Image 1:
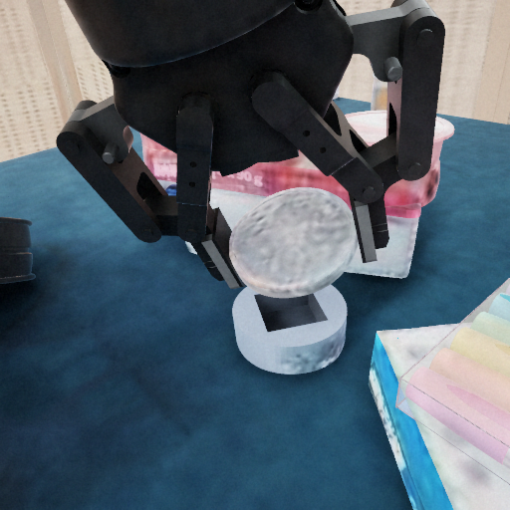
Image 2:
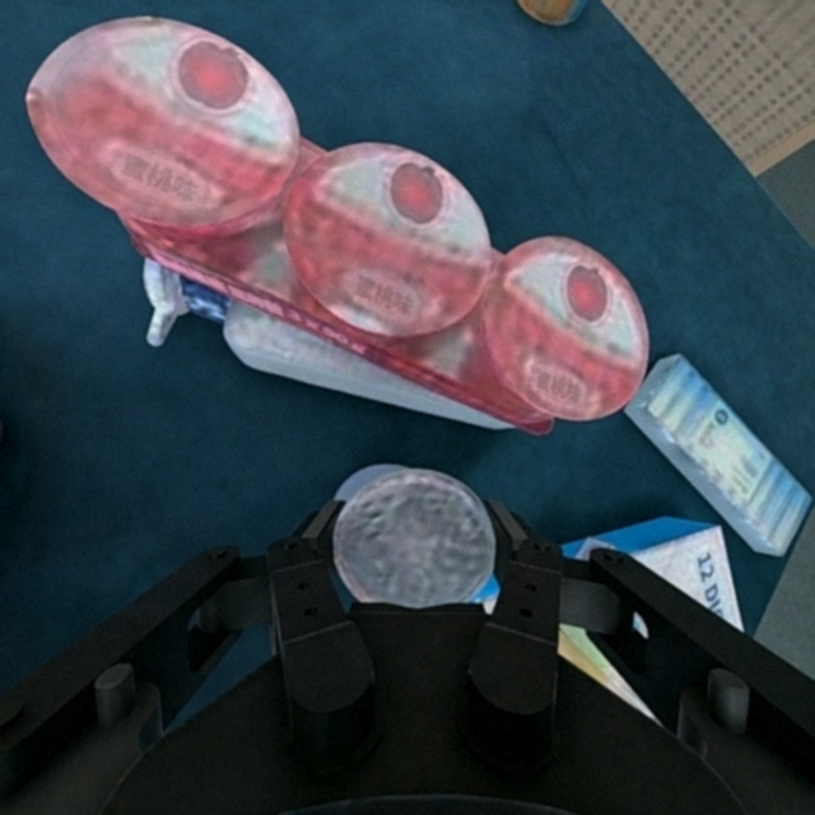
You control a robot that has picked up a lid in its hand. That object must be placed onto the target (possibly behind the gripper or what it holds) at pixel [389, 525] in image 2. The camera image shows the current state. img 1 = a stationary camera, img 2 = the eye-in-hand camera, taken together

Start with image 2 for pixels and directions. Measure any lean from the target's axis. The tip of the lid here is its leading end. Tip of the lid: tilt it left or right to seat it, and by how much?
Left by 12.8°
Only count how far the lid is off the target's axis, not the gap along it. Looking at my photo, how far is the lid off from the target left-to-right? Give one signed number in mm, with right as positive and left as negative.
+2.7 mm
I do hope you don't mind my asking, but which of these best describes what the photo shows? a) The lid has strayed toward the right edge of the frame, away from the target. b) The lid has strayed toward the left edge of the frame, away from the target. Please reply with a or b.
a
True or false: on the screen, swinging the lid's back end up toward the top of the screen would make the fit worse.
False
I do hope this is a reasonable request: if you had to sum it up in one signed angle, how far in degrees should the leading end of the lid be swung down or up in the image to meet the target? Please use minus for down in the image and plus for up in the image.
-20.4°
